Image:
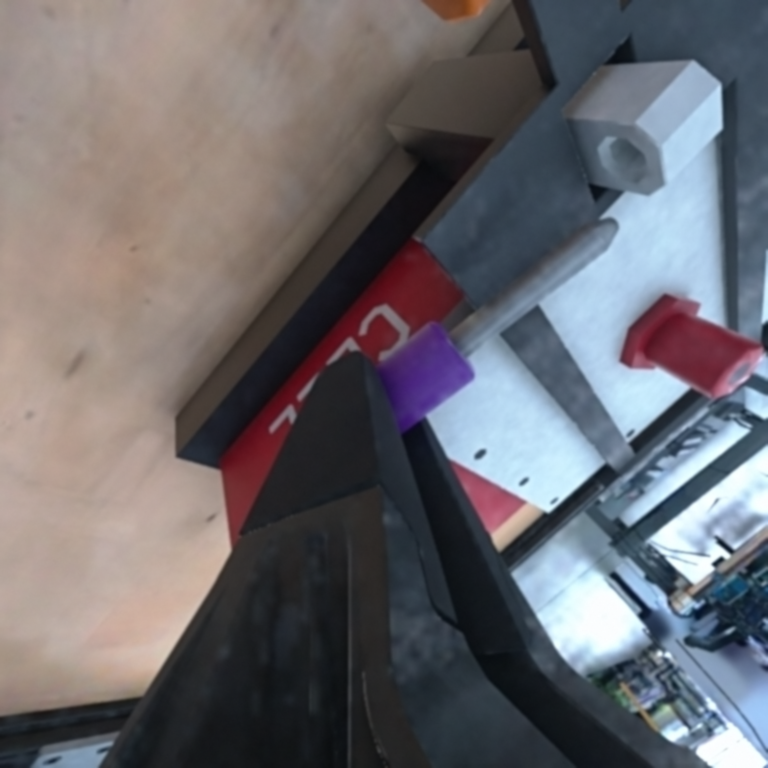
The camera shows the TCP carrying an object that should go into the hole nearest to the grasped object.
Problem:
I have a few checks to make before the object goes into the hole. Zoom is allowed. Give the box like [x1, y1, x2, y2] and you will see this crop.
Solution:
[408, 30, 768, 390]
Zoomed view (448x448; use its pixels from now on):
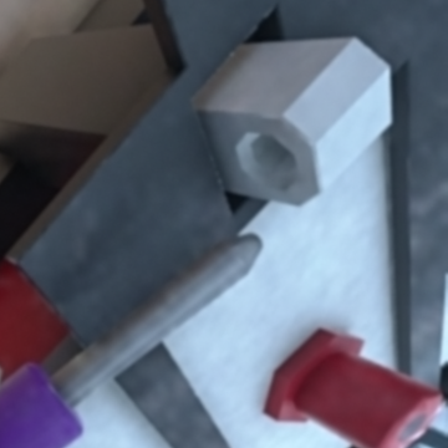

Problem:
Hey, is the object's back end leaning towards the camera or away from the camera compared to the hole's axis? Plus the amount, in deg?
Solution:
away, 5 degrees

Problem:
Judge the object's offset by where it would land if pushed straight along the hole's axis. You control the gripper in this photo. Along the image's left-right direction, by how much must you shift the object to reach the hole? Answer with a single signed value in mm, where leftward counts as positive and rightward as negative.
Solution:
+6.6 mm

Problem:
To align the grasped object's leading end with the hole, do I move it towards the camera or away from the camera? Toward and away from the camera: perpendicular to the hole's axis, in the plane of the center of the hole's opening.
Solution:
away

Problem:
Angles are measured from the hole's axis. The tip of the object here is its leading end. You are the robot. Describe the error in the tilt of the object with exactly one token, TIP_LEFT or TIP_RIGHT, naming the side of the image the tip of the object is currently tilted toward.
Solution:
TIP_RIGHT

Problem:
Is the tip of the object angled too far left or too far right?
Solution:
Too far right
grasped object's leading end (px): (257, 238)
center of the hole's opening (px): (267, 162)
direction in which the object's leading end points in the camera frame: [0.75, -0.60, -0.29]
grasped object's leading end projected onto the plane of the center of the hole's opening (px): (321, 174)
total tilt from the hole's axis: 10 degrees
